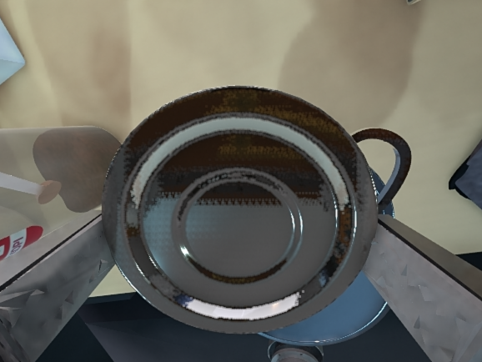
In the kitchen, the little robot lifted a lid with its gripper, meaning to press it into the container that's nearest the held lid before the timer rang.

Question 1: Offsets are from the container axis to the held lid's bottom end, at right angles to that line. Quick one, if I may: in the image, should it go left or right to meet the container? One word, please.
right
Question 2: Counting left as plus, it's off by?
23 mm
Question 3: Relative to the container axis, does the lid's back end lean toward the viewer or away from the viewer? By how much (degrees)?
0°
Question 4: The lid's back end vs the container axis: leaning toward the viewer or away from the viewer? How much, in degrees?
0°
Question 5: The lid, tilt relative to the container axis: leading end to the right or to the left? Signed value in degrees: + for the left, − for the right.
12
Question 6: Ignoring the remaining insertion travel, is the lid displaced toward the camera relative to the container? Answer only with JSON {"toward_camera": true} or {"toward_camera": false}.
{"toward_camera": true}
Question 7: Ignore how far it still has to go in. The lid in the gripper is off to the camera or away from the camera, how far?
To the camera, 27 mm.
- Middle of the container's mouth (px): (296, 285)
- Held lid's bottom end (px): (237, 232)
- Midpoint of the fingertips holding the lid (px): (237, 237)
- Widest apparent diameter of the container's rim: 172 px
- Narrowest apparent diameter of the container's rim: 133 px
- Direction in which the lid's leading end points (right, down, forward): [0.03, -0.49, 0.87]
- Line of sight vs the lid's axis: 28°
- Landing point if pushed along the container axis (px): (246, 214)
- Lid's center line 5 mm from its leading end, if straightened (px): (233, 239)
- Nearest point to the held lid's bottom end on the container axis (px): (296, 311)
